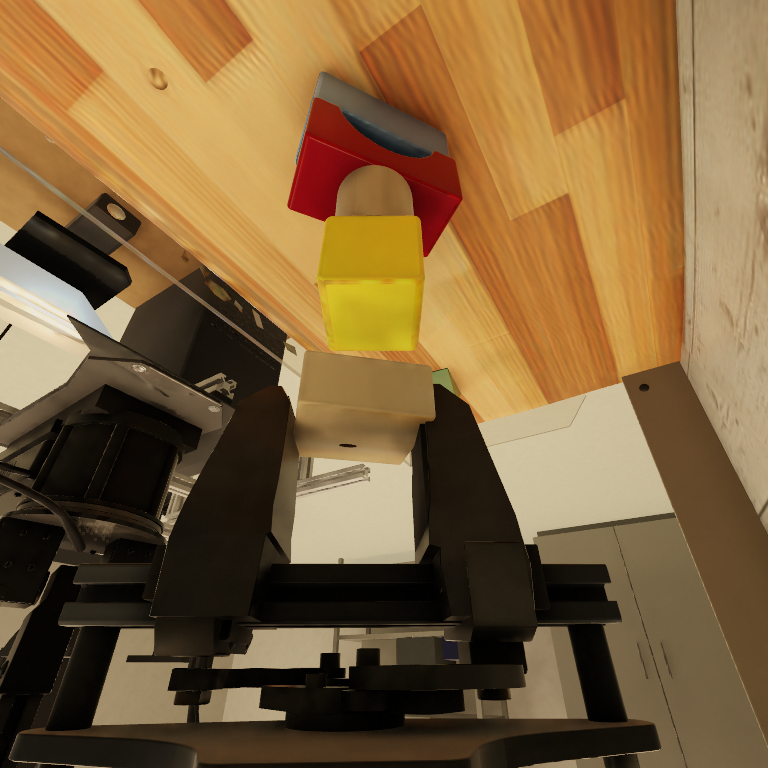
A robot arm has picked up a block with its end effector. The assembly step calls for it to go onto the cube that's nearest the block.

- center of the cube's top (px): (371, 321)
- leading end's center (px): (359, 388)
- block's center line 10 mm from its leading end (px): (358, 424)
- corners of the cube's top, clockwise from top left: (317, 281), (424, 282), (416, 353), (328, 352)
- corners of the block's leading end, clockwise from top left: (304, 348), (432, 364), (399, 419), (297, 409)
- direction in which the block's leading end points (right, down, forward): [-0.01, -0.86, 0.52]
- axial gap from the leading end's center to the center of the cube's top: 24.0 mm
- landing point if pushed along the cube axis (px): (362, 320)
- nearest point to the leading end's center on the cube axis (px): (369, 389)
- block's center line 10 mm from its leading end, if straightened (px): (357, 422)
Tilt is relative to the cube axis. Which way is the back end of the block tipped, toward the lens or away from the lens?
Away from the lens
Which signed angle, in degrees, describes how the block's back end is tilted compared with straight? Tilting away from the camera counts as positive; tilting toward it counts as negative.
+4°
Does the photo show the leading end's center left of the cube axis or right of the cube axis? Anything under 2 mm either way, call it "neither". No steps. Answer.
left
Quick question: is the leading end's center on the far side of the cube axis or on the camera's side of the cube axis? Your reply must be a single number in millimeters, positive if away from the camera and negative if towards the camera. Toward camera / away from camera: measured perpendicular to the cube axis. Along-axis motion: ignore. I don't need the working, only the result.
-0.2
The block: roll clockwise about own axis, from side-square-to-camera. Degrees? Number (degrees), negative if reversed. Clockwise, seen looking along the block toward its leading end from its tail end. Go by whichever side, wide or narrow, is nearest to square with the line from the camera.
+9
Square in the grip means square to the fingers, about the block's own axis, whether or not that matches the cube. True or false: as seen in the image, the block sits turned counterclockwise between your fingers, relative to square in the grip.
False
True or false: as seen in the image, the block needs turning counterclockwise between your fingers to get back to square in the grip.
True
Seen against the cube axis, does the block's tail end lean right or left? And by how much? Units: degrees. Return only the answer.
1° right
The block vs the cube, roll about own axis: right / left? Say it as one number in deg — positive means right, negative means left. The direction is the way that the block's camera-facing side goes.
+13
